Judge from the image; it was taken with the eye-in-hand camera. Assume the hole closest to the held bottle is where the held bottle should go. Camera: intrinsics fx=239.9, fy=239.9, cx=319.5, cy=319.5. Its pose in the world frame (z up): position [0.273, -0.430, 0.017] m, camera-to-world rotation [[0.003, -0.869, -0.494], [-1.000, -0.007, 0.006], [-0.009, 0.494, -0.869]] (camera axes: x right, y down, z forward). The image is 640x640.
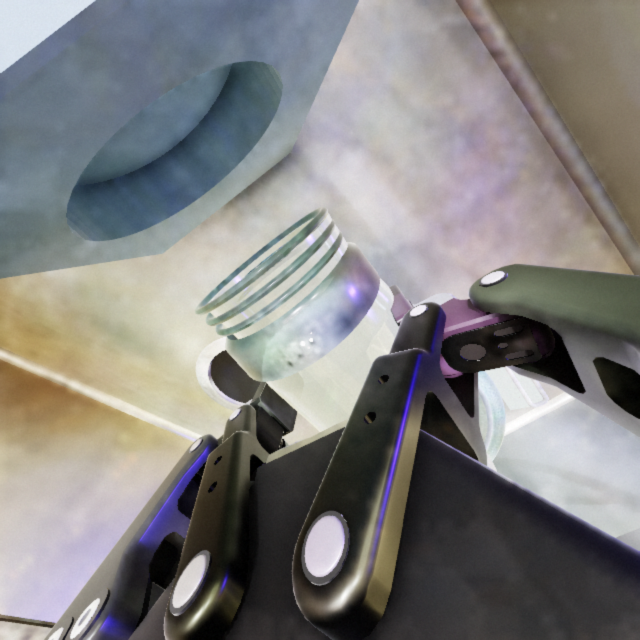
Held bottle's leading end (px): (258, 256)
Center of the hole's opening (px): (190, 168)
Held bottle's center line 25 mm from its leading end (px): (297, 303)
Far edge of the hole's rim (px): (208, 191)
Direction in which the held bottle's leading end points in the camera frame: [-0.57, -0.71, -0.41]
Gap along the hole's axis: 30.3 mm
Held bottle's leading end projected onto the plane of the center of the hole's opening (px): (197, 181)
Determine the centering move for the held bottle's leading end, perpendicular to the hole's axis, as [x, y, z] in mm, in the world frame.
[3.2, -4.6, 12.9]
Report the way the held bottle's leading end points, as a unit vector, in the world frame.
[0.82, 0.57, 0.01]
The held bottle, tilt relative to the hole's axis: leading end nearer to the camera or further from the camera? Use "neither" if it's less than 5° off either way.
neither
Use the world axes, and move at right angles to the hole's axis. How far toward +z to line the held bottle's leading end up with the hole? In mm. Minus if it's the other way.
12.9
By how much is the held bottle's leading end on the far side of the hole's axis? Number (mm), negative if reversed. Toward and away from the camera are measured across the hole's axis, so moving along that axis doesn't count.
14.0
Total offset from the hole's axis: 14.0 mm
